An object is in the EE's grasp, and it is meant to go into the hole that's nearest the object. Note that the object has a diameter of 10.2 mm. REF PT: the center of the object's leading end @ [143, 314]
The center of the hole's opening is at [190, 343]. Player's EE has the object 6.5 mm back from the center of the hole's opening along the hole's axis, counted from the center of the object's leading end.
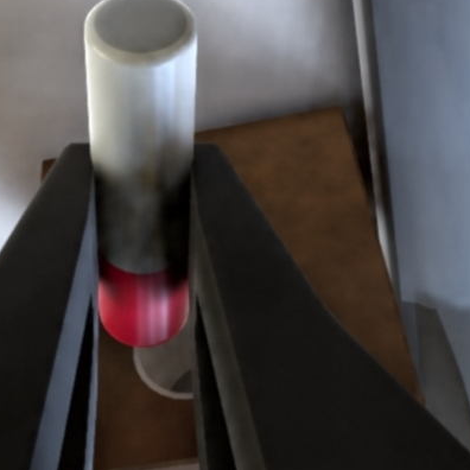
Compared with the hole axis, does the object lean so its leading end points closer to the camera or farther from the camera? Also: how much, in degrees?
7.0° farther
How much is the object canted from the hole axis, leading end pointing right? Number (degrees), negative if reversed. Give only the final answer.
-11.8
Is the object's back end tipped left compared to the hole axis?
no
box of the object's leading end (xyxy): [100, 277, 186, 354]
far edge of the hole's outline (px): [175, 302]
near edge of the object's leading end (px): [155, 353]
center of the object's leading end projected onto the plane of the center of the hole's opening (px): [156, 349]
